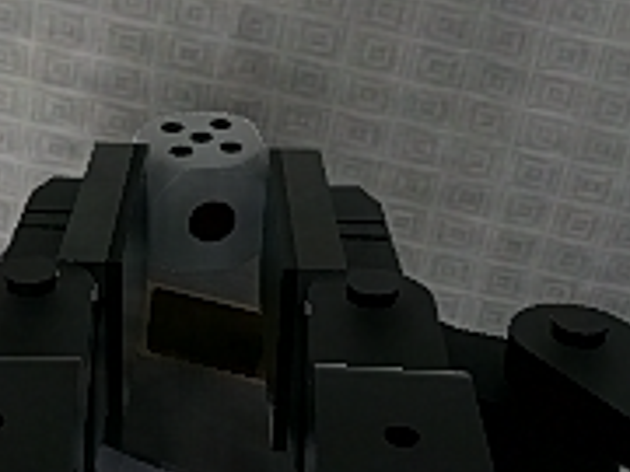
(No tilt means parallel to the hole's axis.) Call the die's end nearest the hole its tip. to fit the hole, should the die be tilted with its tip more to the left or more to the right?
left
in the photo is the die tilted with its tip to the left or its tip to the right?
right
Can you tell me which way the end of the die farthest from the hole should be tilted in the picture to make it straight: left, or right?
Right
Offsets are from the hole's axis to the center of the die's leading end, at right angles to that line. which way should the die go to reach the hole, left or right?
right
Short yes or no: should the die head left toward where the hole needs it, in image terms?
No
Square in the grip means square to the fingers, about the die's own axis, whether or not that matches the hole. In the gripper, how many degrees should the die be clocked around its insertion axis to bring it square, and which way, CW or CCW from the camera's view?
13° CW
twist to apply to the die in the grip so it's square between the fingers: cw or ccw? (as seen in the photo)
cw
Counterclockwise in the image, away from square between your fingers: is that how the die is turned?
Yes
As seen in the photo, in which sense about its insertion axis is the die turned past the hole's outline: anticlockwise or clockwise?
anticlockwise
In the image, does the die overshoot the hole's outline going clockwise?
No.
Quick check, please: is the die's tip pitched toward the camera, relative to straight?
No
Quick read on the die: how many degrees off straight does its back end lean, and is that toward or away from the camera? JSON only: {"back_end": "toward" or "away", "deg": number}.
{"back_end": "toward", "deg": 9}
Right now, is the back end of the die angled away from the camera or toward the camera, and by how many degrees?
Toward the camera, 9 degrees
